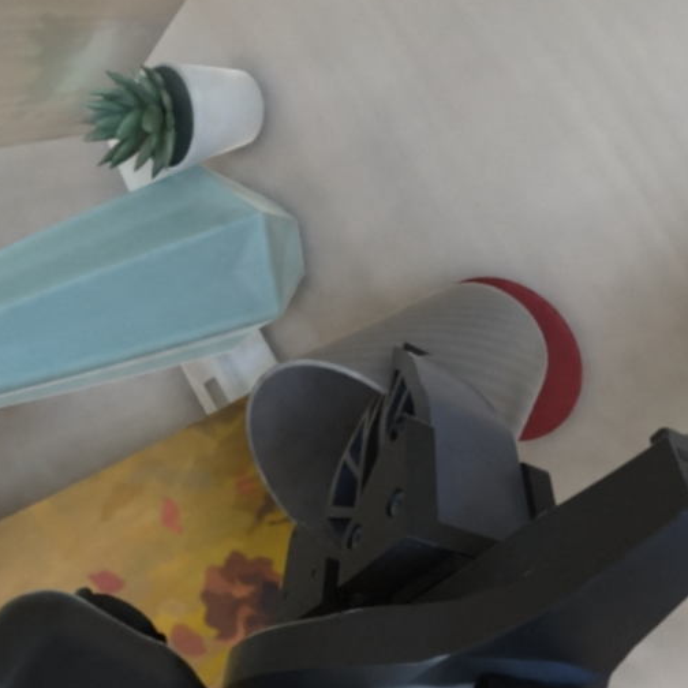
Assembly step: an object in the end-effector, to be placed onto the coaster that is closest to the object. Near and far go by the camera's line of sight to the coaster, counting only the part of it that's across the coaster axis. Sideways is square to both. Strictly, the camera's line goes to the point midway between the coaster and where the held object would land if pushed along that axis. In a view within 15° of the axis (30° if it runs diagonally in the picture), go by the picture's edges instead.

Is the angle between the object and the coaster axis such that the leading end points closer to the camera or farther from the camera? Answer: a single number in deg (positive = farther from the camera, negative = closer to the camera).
0
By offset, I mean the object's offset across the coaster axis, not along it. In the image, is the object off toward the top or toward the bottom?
Top
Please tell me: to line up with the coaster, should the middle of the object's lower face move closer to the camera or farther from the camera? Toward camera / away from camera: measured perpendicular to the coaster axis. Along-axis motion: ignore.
farther
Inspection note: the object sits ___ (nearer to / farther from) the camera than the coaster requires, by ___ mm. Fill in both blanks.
Nearer to, 16.4 mm
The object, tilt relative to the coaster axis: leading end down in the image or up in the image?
up
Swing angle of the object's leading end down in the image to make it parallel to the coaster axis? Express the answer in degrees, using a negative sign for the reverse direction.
3
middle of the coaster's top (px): (494, 364)
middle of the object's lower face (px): (481, 347)
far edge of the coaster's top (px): (443, 408)
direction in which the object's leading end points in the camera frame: [0.51, -0.23, 0.83]
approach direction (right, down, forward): [0.55, -0.19, 0.81]
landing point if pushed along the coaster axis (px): (501, 330)
